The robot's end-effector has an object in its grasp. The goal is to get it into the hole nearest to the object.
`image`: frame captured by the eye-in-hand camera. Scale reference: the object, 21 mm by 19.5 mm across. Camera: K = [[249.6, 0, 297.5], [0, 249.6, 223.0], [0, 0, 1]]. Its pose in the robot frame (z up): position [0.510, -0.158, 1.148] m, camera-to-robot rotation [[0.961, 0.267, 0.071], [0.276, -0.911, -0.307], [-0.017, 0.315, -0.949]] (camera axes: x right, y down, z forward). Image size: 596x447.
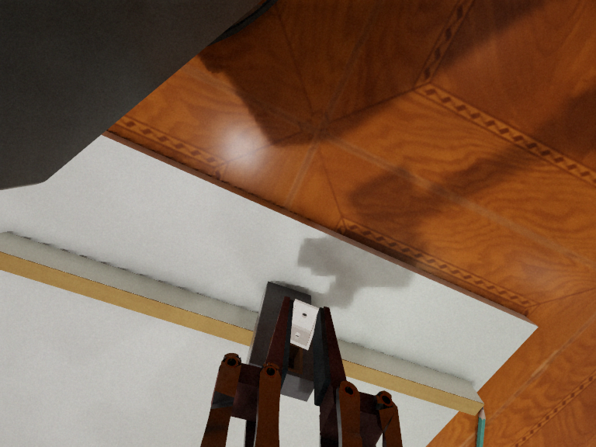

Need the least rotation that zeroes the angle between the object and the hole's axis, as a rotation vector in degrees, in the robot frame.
[1, 0, -5]
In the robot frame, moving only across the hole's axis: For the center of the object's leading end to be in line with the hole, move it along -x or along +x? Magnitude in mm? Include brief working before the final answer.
Move right ≈ -1.7 mm, along [0.95, -0.08, 0.29]
Move to the far side ≈ 0.1 mm, along [0.29, -0.02, -0.96]
x: -1.7 × 0.95 + 0.1 × 0.29 = -1.6 mm
Answer: -x, 1.6 mm
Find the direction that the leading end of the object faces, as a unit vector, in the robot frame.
[0.01, -1.00, 0.02]
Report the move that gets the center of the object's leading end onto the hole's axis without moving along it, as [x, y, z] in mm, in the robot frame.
[-1.6, 0.1, -0.6]
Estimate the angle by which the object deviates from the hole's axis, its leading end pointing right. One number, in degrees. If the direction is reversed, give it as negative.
5
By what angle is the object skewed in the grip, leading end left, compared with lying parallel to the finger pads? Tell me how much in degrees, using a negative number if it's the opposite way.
0
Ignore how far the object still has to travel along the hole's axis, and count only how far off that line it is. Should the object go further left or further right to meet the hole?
left
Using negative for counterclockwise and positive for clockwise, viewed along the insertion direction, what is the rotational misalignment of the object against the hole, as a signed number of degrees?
+14°
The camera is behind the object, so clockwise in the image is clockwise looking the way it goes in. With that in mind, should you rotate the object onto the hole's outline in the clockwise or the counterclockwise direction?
Rotate it in the counterclockwise direction.
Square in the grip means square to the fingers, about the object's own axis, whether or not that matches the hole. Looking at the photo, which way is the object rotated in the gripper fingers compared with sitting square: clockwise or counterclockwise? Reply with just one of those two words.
clockwise
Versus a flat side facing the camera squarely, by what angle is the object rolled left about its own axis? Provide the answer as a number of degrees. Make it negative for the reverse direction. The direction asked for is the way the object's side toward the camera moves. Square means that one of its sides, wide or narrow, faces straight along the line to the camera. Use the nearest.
1
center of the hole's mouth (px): [285, 354]
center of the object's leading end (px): [297, 335]
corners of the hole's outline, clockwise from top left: [273, 339], [299, 347], [299, 370], [270, 361]
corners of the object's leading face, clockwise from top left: [287, 322], [313, 332], [308, 350], [280, 338]
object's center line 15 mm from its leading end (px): [302, 319]
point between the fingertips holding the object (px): [303, 315]
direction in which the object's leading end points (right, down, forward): [-0.27, 0.92, 0.29]
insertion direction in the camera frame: [-0.35, 0.89, 0.30]
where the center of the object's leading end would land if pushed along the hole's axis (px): [287, 355]
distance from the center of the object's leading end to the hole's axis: 1.7 mm
